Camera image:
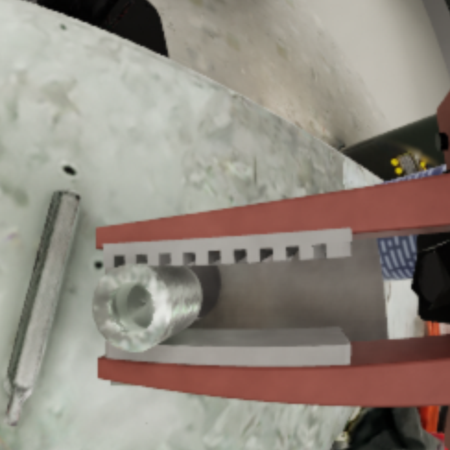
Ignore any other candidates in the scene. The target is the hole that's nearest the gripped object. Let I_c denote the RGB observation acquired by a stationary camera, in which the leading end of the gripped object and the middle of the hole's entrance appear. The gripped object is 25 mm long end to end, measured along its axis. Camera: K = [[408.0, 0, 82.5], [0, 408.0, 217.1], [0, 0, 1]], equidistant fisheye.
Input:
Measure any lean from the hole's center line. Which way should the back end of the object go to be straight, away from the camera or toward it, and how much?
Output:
Away from the camera, 8 degrees.
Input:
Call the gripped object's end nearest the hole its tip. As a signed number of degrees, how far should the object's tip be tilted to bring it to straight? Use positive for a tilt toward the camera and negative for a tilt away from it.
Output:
+8°
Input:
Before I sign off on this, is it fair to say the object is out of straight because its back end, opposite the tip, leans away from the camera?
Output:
No
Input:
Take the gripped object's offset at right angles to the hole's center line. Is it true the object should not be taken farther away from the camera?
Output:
No
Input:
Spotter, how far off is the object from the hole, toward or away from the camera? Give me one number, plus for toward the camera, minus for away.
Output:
+3 mm
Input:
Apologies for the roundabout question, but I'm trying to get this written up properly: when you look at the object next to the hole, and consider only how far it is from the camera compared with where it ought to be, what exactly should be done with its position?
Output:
Move it farther from the camera
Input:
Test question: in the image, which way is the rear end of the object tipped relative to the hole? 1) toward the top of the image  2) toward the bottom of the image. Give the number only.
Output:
2
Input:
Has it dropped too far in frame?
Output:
Yes
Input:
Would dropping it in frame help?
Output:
No
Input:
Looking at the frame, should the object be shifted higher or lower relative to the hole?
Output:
Higher
